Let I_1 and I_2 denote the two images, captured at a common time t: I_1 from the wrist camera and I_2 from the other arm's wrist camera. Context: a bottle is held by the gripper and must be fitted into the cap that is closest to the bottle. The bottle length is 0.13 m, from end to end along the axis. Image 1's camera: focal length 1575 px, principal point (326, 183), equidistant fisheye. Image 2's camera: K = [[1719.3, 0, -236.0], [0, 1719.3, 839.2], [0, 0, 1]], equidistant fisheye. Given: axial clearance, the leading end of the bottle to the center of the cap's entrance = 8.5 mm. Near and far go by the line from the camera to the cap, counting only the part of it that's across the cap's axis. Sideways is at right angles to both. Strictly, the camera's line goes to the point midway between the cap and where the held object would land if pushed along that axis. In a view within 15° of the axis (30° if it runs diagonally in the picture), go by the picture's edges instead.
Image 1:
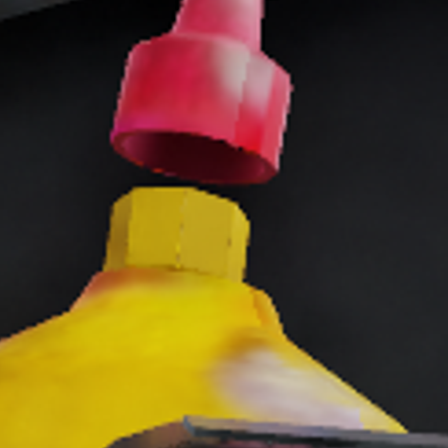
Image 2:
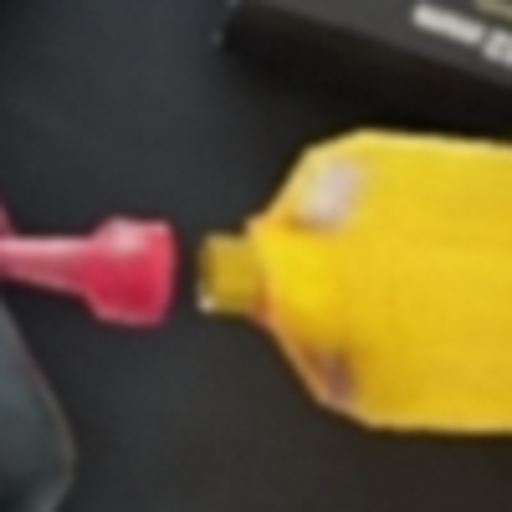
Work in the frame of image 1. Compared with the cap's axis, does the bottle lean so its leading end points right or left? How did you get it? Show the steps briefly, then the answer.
Leading end at (181, 213)
20 mm back along its center line: (160, 383)
If it were straight, that would be at (145, 385)
The difference has a component of 14.2 px right
At about 9.19 px/mm, that's 14.2 / 9.19 = 1.5 mm
Its tail end leans asin(1.5 / 20) = 4° that way, so its leading end points left
Final answer: Left
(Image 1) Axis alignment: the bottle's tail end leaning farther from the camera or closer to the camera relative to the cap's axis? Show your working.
If it were straight, the bottle would be seen about 75° from end-on
It's seen about 68° from end-on
Its tail end leans 75 - 68 = 7° closer to the camera, so its leading end points farther from the camera
Final answer: Closer
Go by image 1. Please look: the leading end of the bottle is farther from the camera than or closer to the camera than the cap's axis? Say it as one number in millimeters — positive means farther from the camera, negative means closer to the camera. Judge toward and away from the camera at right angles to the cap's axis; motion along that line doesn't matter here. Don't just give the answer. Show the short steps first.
Image 1: leading end at (181, 213), cap at (193, 156)
Image 2: leading end at (206, 273), cap at (158, 275)
Let g be the gap along the axis, d the offset away from image 1's camera, and s the offset to the right in image 1
s ≈ 0.1 mm
In image 1 it looks 6.5 mm out along the axis: 0.96 g + 0.29 d = 6.5
In image 2 it looks 9.5 mm out along the axis: 0.97 g - 0.23 d - 0.09 s = 9.5
Solving: g = 8.5 mm, d = -5.6 mm
Final answer: -5.6
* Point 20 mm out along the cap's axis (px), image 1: (158, 320)
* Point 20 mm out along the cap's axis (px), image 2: (251, 290)
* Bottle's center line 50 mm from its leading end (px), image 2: (443, 286)
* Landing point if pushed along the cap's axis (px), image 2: (166, 266)
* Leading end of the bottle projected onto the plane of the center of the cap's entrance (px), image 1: (196, 142)
